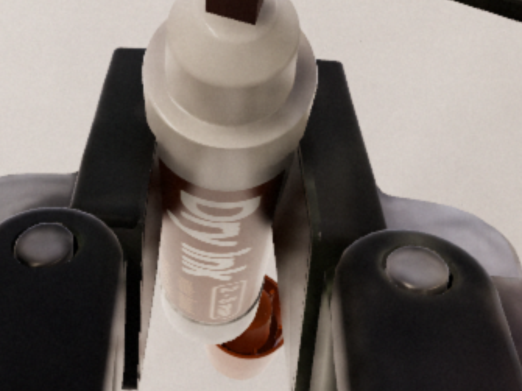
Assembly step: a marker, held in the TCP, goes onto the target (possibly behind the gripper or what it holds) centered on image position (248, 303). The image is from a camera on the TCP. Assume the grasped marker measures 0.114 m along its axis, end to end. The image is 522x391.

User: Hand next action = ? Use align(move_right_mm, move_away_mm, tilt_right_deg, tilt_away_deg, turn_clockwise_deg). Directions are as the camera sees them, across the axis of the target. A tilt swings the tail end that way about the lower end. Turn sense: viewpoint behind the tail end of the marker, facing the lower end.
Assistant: align(7.5, 2.6, 0, 5, 0)
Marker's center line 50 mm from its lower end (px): (217, 208)
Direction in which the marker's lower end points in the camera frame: [0.07, 0.46, 0.88]
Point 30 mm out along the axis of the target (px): (262, 246)
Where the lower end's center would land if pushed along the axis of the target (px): (207, 308)
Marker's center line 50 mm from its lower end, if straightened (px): (223, 178)
